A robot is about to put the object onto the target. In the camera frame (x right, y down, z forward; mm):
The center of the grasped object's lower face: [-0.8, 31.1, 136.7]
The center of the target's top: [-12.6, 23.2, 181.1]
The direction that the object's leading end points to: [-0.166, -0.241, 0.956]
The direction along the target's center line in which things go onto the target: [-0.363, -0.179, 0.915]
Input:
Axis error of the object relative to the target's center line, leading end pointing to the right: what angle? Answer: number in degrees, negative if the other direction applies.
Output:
12
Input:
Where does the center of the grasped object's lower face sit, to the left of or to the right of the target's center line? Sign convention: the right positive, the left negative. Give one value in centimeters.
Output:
-0.53
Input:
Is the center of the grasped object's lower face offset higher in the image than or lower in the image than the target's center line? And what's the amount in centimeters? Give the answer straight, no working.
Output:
0.08 cm higher
